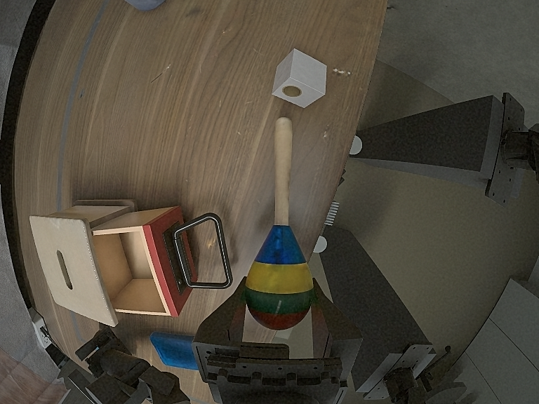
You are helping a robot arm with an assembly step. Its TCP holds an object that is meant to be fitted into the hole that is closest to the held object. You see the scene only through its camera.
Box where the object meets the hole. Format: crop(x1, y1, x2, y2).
crop(230, 80, 340, 190)
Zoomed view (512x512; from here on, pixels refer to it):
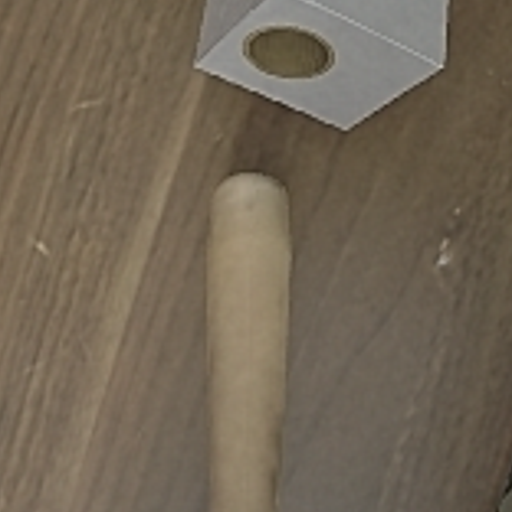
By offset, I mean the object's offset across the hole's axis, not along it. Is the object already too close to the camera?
No
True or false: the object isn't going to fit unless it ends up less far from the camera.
True
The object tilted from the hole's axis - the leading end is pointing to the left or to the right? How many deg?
left, 6.9 degrees
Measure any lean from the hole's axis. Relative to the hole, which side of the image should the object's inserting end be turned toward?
Right
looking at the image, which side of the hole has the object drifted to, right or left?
left
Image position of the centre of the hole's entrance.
[288, 53]
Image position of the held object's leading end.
[250, 183]
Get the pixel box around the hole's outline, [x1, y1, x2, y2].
[248, 29, 328, 75]
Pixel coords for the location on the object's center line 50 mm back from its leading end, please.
[246, 415]
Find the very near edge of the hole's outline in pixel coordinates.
[292, 30]
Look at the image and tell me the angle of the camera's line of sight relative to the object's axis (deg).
62.1 degrees
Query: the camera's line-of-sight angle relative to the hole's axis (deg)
54.4 degrees
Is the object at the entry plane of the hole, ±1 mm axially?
no
